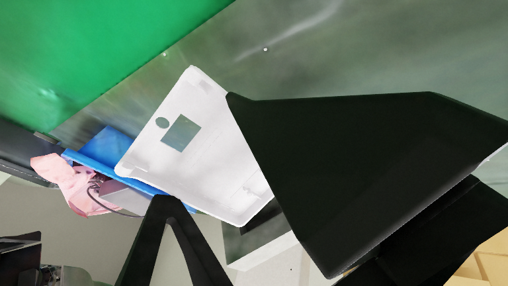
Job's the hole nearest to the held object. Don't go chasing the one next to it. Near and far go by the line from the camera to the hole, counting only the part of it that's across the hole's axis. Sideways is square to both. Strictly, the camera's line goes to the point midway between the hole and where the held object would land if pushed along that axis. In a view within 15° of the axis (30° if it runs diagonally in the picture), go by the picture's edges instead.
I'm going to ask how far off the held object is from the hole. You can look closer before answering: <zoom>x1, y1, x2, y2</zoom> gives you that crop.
<zoom>160, 20, 420, 280</zoom>
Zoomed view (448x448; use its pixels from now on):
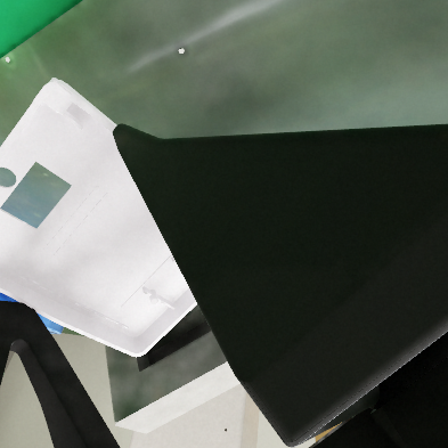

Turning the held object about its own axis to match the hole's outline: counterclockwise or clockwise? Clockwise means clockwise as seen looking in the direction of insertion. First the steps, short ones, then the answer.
Across its leading end, its midline runs from (139, 349) to (251, 241)
Matched to the hole, that would run from (138, 344) to (254, 245)
So it's rolled about 5° counterclockwise
So: clockwise

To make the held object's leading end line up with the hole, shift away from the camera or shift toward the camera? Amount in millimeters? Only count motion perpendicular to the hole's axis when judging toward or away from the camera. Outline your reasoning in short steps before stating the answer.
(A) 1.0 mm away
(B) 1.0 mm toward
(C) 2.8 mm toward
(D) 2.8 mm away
Leading end at (192, 298), hole at (200, 322)
Gap along the axis ≈ 19.8 mm
Pushed straight in, it lands at (212, 316)
Its miss has a component of 5.7 px toward the camera
Scale that way ≈ 2.0 px/mm
Offset = 5.7 / 2.0 = 2.8 mm
So: D

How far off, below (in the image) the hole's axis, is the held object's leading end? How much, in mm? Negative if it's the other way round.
-5.3

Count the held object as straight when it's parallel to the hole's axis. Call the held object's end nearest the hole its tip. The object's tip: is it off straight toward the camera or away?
Toward, by 14°.

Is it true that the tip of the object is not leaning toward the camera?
No

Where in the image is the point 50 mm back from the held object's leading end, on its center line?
(90, 236)

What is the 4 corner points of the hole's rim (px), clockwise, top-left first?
(134, 347), (261, 272), (276, 293), (139, 372)

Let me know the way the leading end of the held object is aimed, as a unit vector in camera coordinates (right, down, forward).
[0.72, 0.53, 0.44]

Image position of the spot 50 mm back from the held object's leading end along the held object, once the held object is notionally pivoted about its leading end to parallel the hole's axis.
(118, 230)
